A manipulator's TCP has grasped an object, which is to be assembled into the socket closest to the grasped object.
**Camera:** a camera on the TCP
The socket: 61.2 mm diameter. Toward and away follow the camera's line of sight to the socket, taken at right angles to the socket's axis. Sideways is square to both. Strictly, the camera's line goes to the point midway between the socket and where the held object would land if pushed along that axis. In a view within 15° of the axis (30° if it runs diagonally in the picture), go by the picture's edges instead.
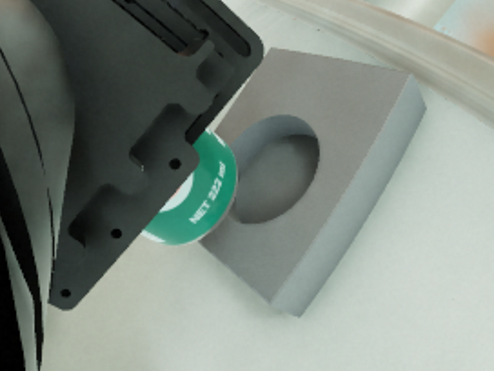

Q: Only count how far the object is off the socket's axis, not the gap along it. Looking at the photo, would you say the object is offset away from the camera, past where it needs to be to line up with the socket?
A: Yes
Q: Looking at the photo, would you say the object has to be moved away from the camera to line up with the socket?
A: No
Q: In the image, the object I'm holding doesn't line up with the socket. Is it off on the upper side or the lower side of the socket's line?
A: lower
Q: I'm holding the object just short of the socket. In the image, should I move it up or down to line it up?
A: up
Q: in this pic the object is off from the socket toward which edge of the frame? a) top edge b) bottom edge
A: b
